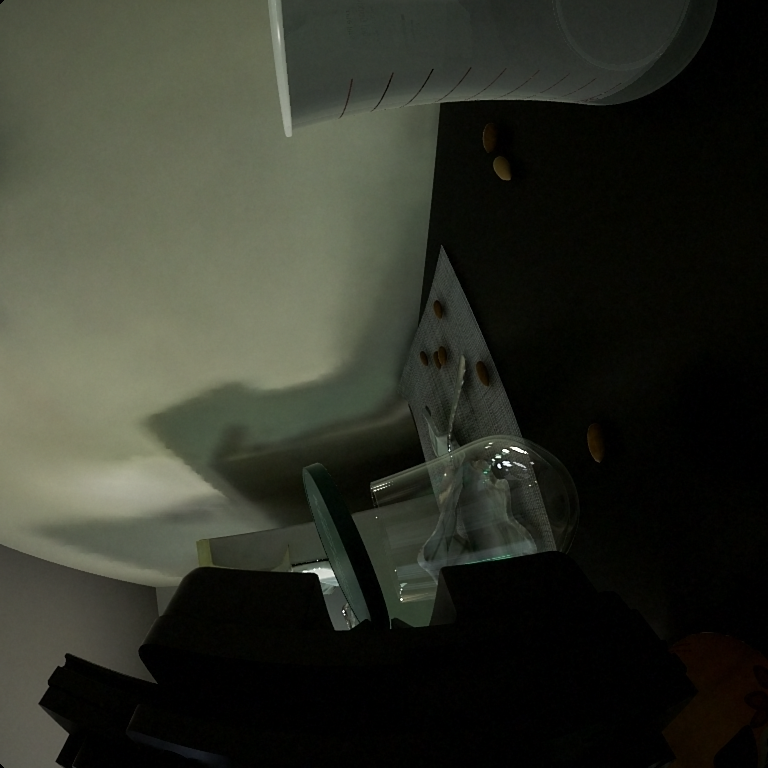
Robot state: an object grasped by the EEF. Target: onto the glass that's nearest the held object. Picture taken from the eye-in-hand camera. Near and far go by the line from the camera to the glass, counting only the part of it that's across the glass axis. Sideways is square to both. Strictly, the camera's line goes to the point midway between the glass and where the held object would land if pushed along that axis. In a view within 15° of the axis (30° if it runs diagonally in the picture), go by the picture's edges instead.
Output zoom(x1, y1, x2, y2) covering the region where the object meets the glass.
zoom(190, 350, 490, 650)
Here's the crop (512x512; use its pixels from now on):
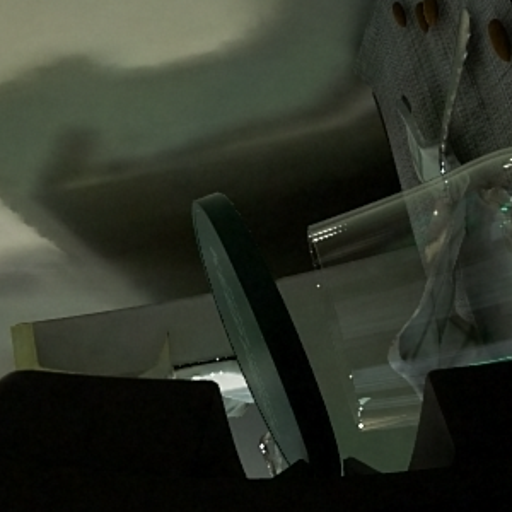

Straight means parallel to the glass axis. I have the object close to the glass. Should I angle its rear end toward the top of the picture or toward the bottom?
Top

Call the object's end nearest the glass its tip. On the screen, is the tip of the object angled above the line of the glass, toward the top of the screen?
Yes

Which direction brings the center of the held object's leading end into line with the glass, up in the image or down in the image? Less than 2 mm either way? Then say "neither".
neither

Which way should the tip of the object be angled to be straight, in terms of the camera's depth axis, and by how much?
Toward the camera, 11°

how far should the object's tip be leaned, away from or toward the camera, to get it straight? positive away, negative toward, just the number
-11°
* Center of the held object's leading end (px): (270, 342)
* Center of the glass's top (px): (332, 329)
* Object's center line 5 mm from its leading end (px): (253, 348)
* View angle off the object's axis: 82°
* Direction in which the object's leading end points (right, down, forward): [0.90, -0.25, 0.37]
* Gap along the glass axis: 18.6 mm
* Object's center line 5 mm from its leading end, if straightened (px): (252, 345)
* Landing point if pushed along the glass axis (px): (336, 326)
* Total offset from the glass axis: 30.8 mm
